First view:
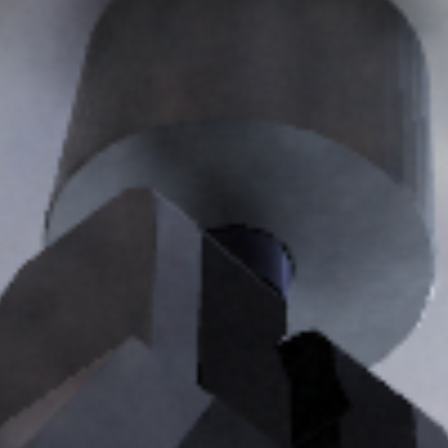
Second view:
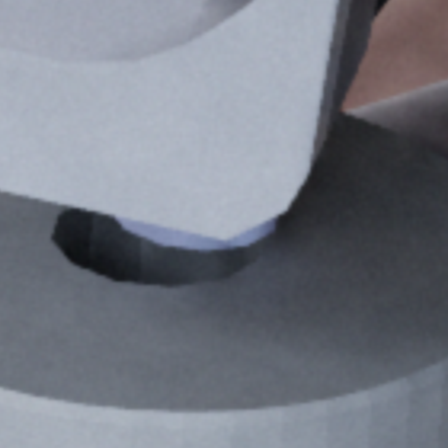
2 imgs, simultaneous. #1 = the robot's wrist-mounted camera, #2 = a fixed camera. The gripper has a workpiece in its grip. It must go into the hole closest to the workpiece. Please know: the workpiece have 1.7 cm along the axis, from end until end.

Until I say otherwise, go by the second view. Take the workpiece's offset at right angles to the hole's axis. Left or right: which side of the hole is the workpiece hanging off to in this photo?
right
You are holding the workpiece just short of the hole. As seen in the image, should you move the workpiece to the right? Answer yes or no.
No
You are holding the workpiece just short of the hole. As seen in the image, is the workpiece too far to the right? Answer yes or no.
Yes
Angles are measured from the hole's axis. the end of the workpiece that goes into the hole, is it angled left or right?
left
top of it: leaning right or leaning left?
right
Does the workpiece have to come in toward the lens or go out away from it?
in
